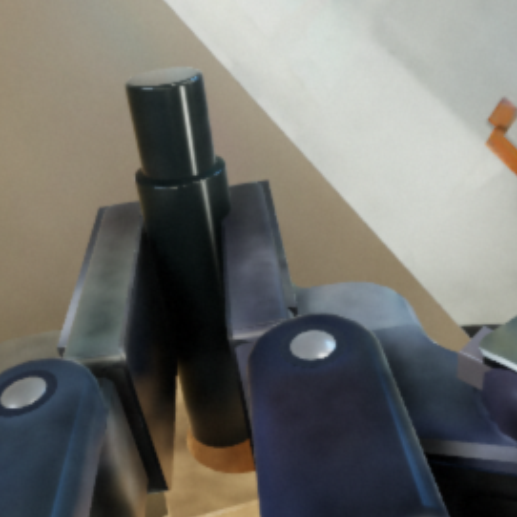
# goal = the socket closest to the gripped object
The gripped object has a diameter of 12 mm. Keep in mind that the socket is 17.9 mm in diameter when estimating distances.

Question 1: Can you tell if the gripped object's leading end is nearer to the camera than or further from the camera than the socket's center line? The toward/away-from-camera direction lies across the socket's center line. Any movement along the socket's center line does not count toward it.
further
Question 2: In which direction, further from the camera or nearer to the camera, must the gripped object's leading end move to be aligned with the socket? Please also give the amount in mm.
nearer, 2 mm
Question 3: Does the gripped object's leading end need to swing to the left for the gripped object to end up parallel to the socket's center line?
yes
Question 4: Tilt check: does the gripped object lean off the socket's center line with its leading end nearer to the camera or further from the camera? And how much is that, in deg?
further, 1 deg
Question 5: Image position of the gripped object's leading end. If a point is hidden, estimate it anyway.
(225, 421)
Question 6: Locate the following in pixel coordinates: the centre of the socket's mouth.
(241, 430)
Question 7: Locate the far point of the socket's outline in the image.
(236, 395)
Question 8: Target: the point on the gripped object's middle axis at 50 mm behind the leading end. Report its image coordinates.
(172, 126)
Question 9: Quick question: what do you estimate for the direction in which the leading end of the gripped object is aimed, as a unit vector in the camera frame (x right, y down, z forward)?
[0.11, 0.86, 0.49]
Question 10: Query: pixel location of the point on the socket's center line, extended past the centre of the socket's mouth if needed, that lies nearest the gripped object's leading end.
(240, 426)
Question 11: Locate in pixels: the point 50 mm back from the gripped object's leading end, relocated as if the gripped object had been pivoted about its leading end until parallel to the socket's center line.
(183, 123)
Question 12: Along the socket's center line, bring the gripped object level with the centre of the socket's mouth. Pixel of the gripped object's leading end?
(226, 425)
